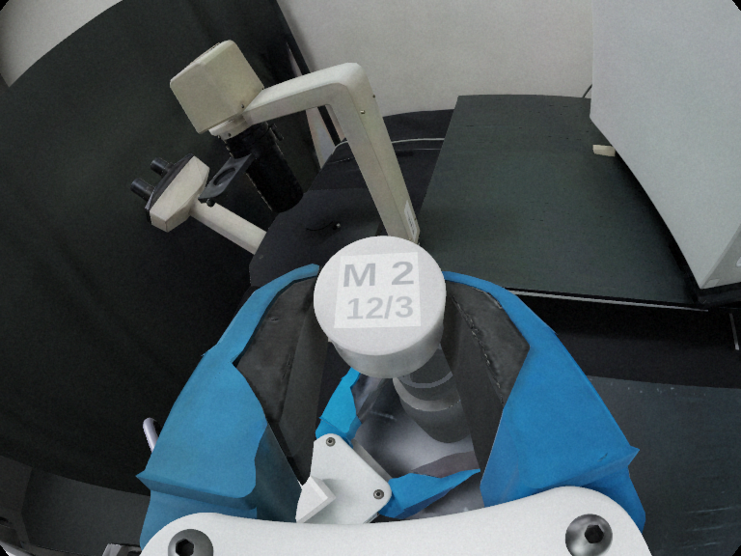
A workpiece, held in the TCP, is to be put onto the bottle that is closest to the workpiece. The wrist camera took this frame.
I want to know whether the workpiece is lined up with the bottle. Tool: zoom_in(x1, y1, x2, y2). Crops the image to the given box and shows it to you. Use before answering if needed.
zoom_in(310, 230, 520, 440)
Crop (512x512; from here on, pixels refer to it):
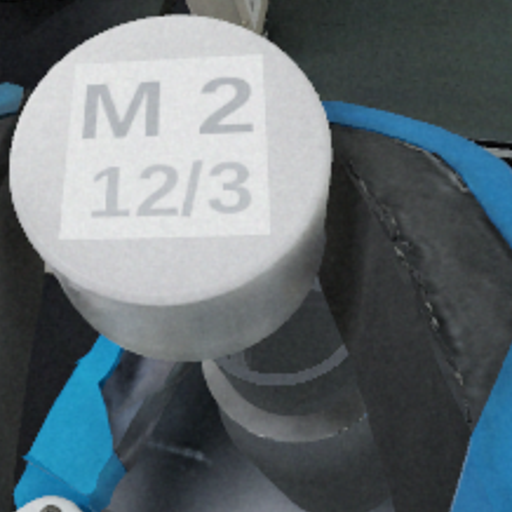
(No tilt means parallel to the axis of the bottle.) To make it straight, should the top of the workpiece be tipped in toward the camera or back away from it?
It should be tipped 9 degrees back away from the camera.
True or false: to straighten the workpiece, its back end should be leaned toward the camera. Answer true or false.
false
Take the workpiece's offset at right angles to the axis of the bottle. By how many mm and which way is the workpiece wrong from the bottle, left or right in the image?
9.2 mm left
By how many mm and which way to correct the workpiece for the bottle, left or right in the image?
9.2 mm right
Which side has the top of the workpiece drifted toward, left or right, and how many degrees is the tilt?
Right, 6°
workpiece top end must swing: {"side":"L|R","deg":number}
{"side":"L","deg":6}
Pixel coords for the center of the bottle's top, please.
x=281, y=298
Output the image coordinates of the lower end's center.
x=187, y=226
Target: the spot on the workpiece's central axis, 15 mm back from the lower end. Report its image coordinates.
x=176, y=185
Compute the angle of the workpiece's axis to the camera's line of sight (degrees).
22
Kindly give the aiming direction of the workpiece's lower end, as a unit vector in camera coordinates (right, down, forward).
[0.15, 0.50, 0.86]
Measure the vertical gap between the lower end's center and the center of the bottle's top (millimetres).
36.5
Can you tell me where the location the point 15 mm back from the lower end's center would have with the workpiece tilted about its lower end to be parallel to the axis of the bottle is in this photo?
x=159, y=175
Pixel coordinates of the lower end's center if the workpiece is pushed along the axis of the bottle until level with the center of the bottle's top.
x=236, y=314
